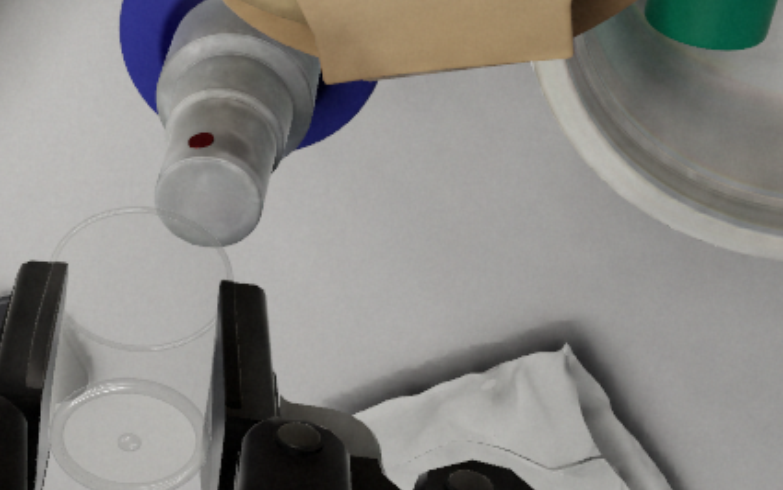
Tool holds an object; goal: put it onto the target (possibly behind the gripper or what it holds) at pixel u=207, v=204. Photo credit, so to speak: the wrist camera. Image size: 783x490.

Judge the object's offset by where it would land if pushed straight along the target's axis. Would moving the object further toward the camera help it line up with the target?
Yes
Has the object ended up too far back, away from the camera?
Yes
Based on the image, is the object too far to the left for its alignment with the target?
Yes
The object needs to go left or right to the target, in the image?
Right
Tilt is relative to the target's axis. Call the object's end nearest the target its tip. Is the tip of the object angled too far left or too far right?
Too far left
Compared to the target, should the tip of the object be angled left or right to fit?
Right.
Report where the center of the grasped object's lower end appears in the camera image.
(140, 279)
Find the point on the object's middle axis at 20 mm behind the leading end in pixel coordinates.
(134, 373)
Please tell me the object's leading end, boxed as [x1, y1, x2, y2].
[48, 205, 233, 348]
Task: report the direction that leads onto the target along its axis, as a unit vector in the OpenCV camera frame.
[0.18, -0.53, 0.83]
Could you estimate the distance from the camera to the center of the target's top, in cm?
22.3 cm
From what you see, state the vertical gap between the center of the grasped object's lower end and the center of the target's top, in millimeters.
18
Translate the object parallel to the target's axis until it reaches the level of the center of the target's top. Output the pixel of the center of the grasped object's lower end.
(162, 208)
